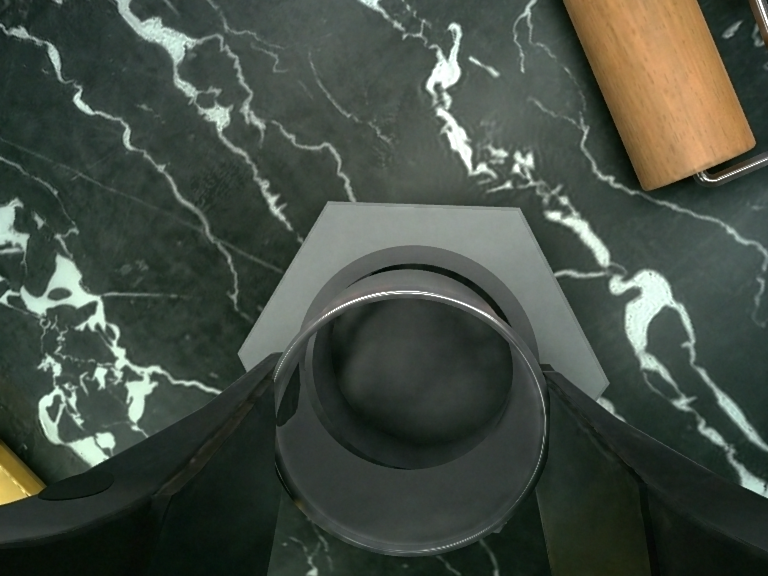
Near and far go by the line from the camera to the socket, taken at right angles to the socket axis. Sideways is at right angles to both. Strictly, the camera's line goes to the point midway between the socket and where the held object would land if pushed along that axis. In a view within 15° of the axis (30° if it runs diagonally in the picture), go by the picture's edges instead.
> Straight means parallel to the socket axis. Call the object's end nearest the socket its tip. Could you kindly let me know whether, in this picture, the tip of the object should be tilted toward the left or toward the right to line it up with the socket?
The tip should be tilted toward the right.
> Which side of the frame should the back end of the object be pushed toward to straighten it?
Left
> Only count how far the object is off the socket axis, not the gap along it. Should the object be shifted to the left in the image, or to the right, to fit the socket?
It should be shifted to the right.
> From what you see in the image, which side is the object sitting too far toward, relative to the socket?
The left
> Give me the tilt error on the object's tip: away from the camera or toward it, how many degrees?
Toward the camera, 2°
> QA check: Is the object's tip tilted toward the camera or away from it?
The tip is tilted 2° toward the camera.
